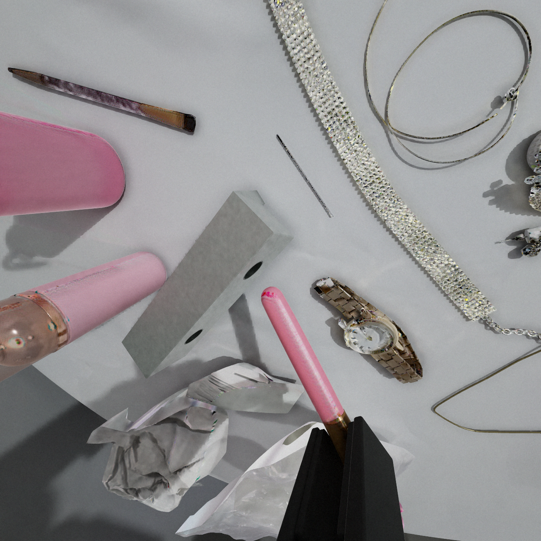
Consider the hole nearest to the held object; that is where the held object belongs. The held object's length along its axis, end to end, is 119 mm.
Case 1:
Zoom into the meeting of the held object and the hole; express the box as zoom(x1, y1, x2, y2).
zoom(230, 250, 370, 390)
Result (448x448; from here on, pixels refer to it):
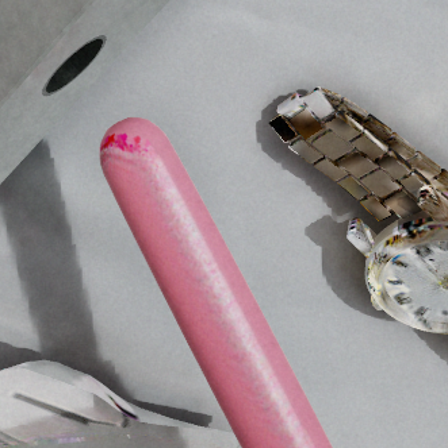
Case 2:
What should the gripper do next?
Tilt the held object's back end 14 deg right, pivoting on its leading end. Move the held object 1 mm right and 2 mm away from the camera. Then guide it straight in.
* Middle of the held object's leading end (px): (117, 121)
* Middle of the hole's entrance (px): (74, 66)
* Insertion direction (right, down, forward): [-0.66, -0.72, 0.21]
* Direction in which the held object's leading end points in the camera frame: [-0.47, -0.85, 0.24]
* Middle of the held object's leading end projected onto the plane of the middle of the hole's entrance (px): (68, 67)
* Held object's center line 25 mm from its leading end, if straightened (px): (217, 232)
